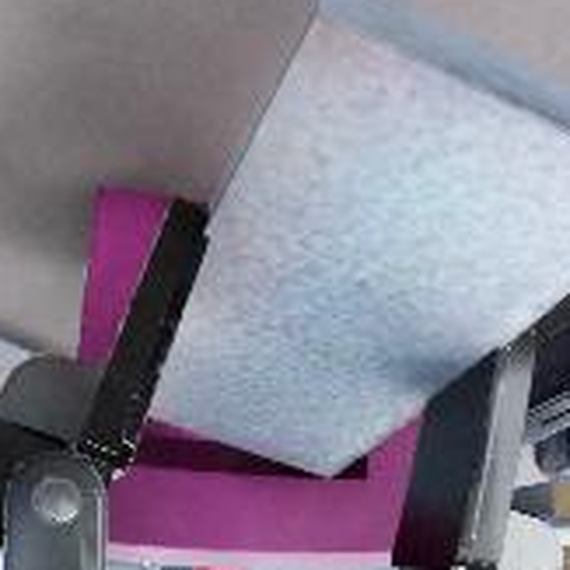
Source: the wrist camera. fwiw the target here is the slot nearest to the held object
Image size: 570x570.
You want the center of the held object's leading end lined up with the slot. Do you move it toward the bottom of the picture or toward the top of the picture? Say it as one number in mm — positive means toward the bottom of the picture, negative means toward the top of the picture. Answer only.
1.6
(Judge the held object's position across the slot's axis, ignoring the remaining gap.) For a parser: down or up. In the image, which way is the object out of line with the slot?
up
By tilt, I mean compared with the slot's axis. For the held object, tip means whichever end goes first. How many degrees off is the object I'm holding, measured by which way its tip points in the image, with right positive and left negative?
-5°
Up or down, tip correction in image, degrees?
Up 6°
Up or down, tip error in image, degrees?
Down 6°
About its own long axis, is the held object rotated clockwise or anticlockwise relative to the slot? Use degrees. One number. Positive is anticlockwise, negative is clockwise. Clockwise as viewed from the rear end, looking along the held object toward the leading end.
-14
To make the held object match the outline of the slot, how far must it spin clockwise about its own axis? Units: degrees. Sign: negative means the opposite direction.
-14
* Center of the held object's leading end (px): (230, 427)
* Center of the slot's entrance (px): (251, 444)
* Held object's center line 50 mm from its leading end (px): (322, 324)
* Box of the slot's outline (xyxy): [126, 402, 368, 479]
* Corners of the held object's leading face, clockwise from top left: (128, 370), (337, 444), (330, 479), (116, 405)
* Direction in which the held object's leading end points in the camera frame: [-0.36, 0.64, 0.67]
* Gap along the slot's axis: 6.9 mm
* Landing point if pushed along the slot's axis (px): (223, 434)
